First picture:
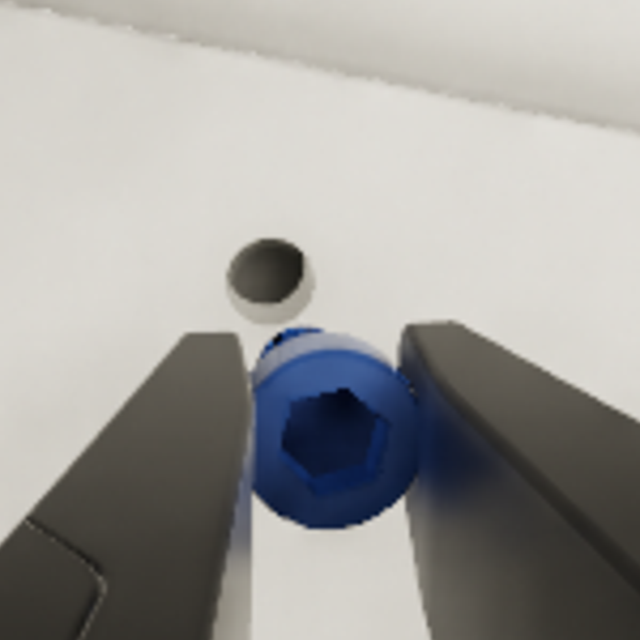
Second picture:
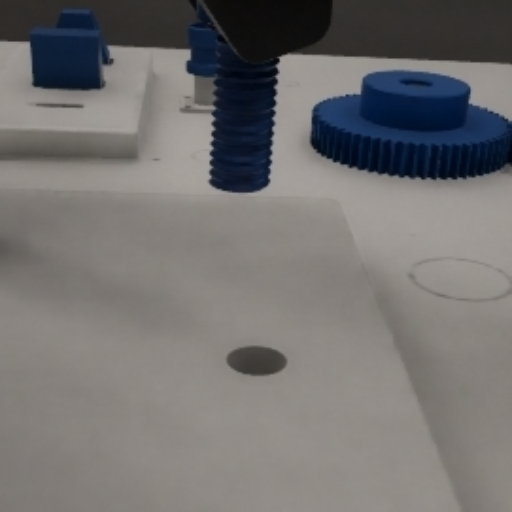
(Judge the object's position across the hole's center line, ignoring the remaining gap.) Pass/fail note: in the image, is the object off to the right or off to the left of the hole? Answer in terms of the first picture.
Off to the right

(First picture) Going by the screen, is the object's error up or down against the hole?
The error is down on the screen.

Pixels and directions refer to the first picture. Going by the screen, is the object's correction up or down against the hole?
The correction is up on the screen.

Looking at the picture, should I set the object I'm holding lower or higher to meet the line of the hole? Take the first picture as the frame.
higher
